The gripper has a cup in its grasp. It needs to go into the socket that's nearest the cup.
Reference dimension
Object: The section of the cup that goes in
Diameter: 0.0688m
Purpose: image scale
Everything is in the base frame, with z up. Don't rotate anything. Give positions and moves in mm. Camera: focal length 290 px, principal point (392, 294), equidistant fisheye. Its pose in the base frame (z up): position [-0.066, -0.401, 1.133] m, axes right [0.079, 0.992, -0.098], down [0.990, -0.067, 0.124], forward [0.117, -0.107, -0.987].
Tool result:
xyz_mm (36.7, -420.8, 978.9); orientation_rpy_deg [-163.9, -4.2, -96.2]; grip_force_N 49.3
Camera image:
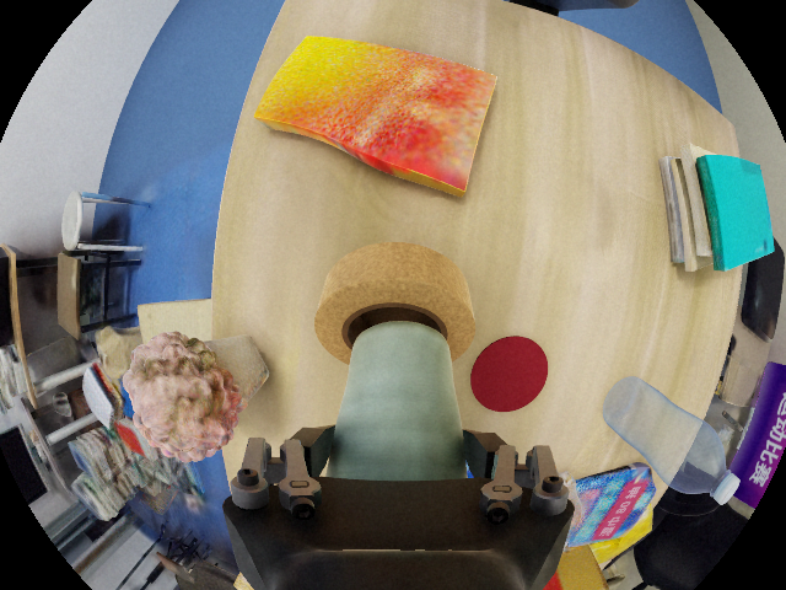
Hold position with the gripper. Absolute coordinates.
(36.7, -420.8, 978.9)
